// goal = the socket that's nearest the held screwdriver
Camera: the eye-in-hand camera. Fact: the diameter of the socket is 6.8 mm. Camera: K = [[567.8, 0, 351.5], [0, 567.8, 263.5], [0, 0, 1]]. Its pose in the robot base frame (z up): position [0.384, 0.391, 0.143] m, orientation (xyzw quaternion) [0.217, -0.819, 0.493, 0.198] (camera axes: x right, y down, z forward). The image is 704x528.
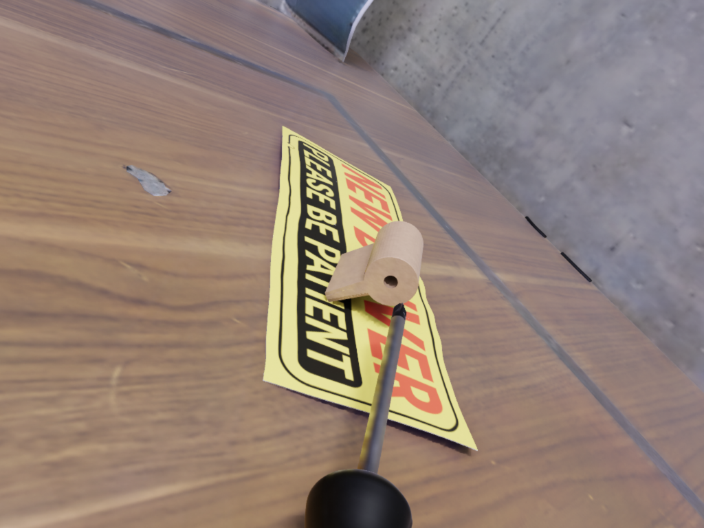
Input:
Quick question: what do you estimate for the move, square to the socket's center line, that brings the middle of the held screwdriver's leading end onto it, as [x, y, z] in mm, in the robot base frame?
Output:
[5.5, 0.0, -4.0]

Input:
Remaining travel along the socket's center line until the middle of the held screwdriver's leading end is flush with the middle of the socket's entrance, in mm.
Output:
21.0 mm

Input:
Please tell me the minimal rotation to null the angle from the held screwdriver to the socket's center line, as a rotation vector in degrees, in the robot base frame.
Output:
[2, 0, 0]

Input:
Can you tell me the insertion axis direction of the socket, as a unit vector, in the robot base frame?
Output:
[0.00, -1.00, 0.00]

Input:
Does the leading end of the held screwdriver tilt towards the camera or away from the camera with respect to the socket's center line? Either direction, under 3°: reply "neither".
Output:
neither

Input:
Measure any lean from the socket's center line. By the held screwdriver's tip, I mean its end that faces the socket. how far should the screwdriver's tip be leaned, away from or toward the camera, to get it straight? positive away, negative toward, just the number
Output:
+2°

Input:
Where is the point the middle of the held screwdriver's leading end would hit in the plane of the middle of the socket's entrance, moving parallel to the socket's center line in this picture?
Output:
(405, 282)

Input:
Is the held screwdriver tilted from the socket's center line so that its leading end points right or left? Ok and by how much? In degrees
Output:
right, 1°

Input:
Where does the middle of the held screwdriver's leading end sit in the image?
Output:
(401, 304)

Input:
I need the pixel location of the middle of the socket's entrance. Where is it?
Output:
(390, 282)

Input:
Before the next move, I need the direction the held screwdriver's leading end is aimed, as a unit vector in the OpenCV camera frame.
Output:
[0.18, -0.45, 0.87]

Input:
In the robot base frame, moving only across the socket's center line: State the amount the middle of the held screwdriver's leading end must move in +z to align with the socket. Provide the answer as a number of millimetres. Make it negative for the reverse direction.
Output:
-4.0

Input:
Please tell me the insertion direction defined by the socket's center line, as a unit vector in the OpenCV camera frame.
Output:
[0.16, -0.42, 0.89]

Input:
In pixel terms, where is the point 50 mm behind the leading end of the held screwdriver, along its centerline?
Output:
(386, 375)

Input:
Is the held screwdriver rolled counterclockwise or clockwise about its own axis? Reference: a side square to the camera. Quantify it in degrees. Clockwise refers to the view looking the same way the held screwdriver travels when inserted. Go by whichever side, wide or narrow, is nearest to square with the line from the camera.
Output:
counterclockwise, 27°

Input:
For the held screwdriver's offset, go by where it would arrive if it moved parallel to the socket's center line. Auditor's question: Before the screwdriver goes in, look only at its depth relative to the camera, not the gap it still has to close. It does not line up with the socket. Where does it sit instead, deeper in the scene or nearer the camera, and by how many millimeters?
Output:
Nearer the camera, 1.3 mm

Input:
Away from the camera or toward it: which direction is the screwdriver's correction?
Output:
Away from the camera.

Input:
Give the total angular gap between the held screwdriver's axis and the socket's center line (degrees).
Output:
2°
